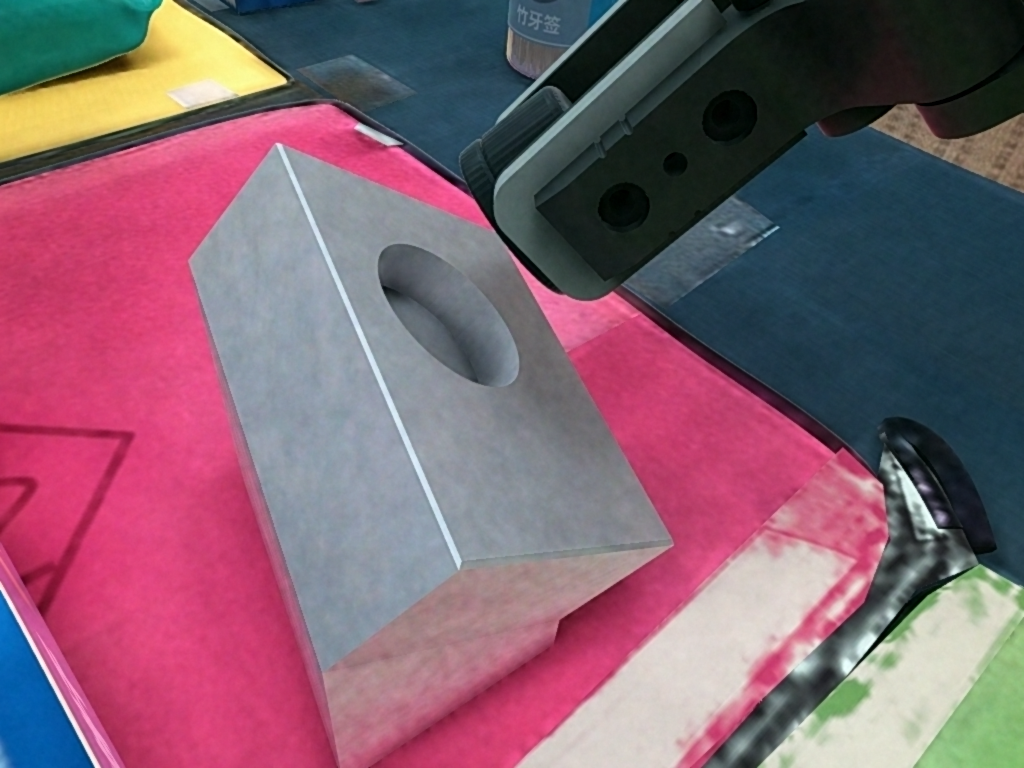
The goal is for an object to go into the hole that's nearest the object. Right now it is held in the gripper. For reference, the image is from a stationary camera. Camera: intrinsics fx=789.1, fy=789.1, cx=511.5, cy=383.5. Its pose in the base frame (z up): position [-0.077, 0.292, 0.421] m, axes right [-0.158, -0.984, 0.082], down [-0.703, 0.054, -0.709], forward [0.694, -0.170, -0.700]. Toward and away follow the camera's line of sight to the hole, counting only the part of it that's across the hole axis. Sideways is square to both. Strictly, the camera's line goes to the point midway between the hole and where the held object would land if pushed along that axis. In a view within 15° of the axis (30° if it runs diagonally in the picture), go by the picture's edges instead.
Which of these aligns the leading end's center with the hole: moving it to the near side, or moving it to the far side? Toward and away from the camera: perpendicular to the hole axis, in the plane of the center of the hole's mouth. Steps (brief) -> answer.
Leading end at [513, 225], hole at [452, 313]
Gap along the axis ≈ 20.2 mm
Pushed straight in, it lands at [435, 304]
Its miss has a component of 6.1 px to the near side
Scale that way ≈ 2.52 px/mm
Offset = 6.1 / 2.52 = 2.4 mm
So: Far side
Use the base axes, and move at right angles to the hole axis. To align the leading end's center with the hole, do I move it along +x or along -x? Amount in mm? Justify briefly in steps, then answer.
Move toward the bottom of the picture ≈ 3.2 mm, along [-0.52, -0.67, -0.53]
Move to the far side ≈ 2.4 mm, along [0.86, -0.41, -0.32]
x: 3.2 × -0.52 + 2.4 × 0.86 = 0.4 mm
So: 0.4 mm +x
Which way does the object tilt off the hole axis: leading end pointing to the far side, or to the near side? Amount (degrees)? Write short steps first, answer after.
If it were straight, the object would be seen about 71° from end-on
It's seen about 79° from end-on
Its rear end leans 79 - 71 = 8° to the far side, so its leading end points to the near side
So: 8 deg to the near side
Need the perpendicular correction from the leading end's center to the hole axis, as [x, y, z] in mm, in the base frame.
[0.4, -3.1, -2.4]
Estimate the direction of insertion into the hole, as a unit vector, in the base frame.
[0.00, 0.62, -0.79]
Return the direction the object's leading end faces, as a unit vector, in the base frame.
[-0.04, 0.75, -0.66]
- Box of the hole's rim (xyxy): [377, 243, 518, 386]
